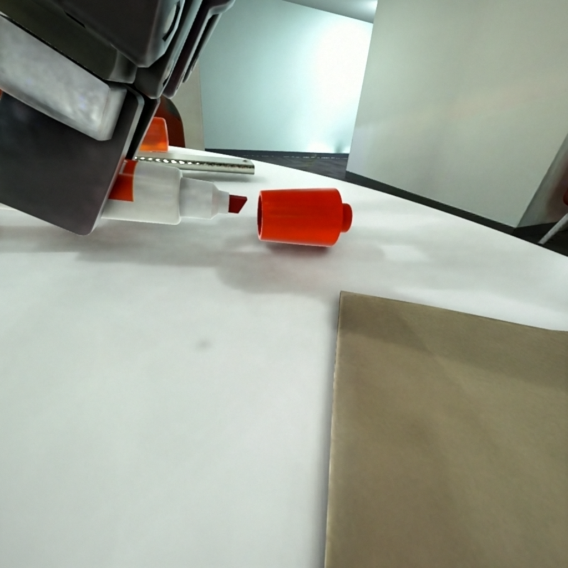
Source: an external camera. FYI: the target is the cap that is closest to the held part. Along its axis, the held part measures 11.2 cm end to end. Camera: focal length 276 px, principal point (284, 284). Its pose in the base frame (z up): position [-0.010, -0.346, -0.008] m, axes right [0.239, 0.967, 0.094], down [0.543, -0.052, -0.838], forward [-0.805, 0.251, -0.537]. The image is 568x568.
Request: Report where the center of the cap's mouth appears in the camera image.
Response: (259, 215)
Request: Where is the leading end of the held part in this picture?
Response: (246, 202)
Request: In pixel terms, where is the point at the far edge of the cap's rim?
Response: (257, 215)
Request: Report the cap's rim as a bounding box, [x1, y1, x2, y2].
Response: [257, 195, 262, 235]
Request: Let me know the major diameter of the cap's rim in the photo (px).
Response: 41
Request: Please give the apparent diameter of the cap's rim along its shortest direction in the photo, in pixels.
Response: 5
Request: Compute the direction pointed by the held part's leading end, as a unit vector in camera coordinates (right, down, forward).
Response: [0.96, 0.05, 0.27]
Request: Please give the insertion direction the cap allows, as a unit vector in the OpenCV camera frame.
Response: [0.98, -0.02, 0.20]
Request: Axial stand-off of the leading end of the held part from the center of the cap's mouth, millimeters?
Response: 3.5 mm
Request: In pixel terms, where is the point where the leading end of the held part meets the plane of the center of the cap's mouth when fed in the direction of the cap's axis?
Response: (257, 203)
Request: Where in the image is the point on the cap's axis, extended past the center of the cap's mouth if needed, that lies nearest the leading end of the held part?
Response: (248, 215)
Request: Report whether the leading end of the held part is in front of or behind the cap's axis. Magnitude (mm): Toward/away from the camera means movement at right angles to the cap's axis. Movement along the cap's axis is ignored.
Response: Unclear from this view: probably between 2.0 mm behind and 13.0 mm behind. I'd look again from closer, or from another side.
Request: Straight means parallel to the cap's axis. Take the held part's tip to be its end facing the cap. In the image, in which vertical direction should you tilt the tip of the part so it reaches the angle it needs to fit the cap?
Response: Up
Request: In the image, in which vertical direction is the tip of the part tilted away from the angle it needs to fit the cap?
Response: Down
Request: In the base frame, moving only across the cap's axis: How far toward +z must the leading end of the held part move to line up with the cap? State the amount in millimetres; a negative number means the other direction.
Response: -1.6
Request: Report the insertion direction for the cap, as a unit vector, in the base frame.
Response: [0.06, 1.00, 0.00]
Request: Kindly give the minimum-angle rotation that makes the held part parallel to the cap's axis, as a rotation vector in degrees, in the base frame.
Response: [5, 0, -1]
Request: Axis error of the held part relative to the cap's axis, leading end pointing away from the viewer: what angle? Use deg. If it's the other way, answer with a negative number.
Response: 3
